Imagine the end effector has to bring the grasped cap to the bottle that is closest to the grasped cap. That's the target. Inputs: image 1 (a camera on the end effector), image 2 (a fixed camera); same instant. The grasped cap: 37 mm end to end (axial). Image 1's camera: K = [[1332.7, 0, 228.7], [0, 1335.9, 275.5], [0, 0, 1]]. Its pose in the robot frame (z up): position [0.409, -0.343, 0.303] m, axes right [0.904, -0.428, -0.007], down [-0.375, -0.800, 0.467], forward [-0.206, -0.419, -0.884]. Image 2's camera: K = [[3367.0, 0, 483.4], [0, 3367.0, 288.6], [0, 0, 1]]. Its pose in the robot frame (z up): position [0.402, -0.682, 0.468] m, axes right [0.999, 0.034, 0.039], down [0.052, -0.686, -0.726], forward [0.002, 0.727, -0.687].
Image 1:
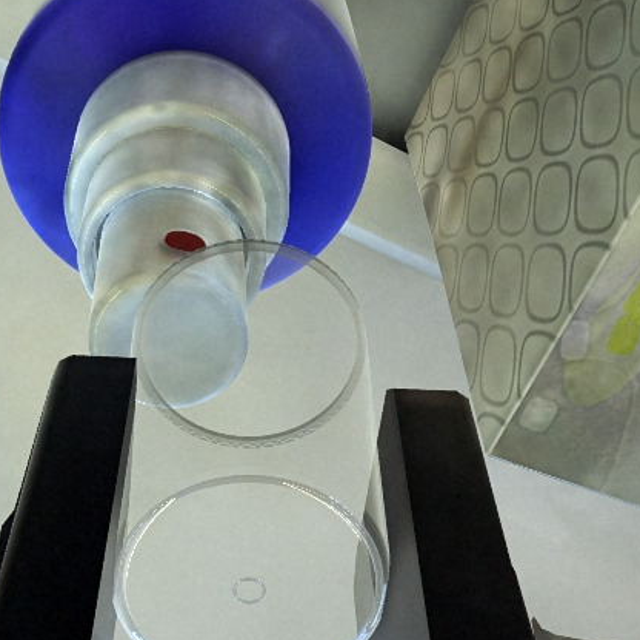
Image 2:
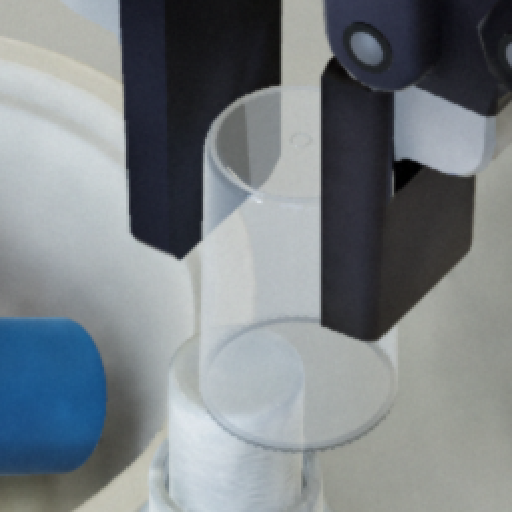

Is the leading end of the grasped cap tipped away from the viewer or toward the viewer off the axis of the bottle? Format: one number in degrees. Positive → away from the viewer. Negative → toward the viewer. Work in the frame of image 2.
-1.5
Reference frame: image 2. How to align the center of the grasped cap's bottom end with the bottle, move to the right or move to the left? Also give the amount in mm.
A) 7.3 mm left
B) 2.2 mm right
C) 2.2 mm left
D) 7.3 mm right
A
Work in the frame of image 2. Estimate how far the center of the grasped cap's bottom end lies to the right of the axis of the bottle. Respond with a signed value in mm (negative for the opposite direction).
7.3
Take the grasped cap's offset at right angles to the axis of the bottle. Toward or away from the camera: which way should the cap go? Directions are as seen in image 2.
Away from the camera
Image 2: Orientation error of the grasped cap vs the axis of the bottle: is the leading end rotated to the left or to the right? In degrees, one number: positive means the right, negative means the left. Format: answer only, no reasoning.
-0.5
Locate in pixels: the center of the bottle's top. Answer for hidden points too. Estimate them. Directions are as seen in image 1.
(167, 345)
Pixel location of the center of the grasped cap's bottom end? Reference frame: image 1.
(249, 345)
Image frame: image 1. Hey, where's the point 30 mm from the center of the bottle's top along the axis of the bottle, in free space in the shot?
(149, 539)
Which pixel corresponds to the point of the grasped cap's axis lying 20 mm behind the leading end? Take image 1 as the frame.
(249, 460)
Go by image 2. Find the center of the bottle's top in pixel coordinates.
(235, 368)
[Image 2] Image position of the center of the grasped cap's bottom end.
(298, 383)
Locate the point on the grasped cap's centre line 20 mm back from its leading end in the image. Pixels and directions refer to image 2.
(299, 255)
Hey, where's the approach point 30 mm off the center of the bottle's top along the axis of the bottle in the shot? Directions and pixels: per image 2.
(232, 177)
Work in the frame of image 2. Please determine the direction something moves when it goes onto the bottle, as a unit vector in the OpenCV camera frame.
[-0.04, 0.73, 0.69]
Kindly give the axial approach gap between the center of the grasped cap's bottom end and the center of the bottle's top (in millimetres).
0.9
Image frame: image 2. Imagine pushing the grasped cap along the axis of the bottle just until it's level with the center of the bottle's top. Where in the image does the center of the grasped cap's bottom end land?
(298, 389)
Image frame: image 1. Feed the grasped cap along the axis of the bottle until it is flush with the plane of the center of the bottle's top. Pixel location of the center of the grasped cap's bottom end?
(249, 340)
